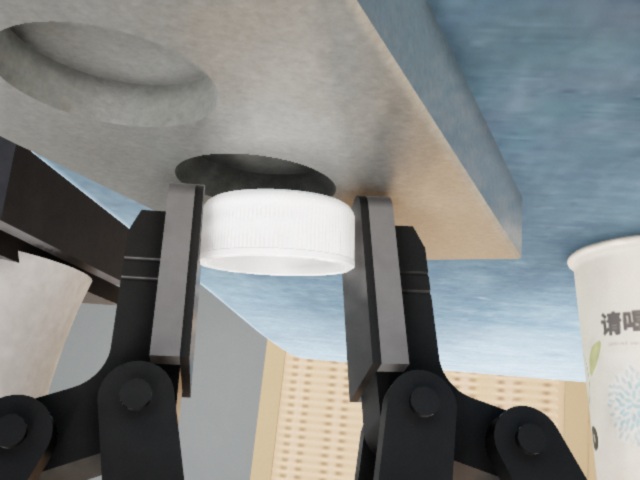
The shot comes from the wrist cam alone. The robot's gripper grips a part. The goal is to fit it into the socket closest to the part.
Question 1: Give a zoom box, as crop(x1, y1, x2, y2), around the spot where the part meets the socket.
crop(100, 0, 480, 380)
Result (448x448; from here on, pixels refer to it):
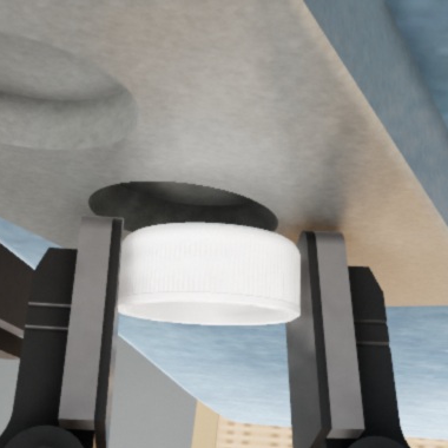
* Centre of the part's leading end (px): (211, 240)
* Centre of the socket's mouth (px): (183, 215)
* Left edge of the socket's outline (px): (88, 204)
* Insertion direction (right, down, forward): [0.09, -0.97, 0.24]
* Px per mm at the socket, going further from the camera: 1.8
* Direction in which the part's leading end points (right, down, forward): [0.03, -0.99, 0.17]
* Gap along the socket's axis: 3 mm
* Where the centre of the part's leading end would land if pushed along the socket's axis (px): (213, 222)
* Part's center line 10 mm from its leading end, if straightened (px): (205, 295)

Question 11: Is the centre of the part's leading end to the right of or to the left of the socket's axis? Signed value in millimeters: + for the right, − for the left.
5

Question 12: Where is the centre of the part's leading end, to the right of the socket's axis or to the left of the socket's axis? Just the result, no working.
Right

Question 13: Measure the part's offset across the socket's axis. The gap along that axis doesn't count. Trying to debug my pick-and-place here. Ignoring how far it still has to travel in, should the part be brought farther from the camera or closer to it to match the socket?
Closer

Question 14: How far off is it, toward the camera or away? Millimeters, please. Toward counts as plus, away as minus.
-2 mm

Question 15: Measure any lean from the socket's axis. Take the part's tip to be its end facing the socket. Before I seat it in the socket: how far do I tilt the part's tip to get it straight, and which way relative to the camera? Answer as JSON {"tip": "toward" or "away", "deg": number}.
{"tip": "away", "deg": 4}
